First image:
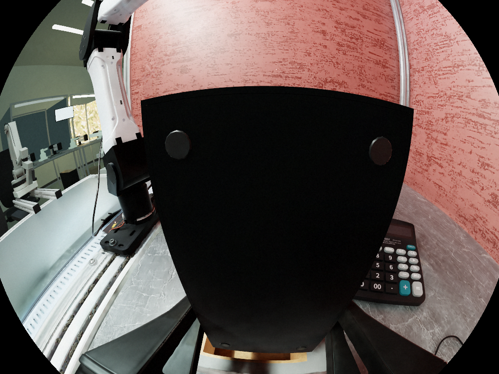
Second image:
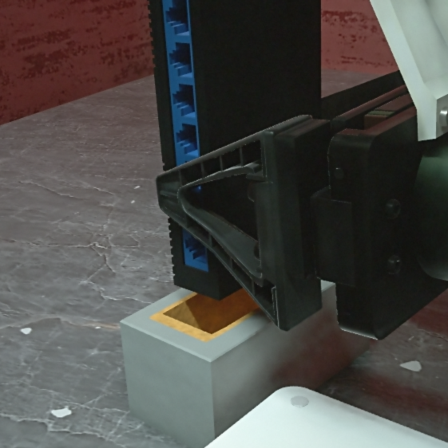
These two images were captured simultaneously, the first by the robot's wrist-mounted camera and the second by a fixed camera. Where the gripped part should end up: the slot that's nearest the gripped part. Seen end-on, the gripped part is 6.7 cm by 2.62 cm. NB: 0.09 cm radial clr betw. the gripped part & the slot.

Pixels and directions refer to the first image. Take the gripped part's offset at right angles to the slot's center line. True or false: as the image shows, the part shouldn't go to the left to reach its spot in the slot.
False
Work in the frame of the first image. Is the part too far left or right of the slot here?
right
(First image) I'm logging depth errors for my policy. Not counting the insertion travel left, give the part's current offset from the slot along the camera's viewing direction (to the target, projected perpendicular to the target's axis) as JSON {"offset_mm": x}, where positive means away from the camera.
{"offset_mm": 2}
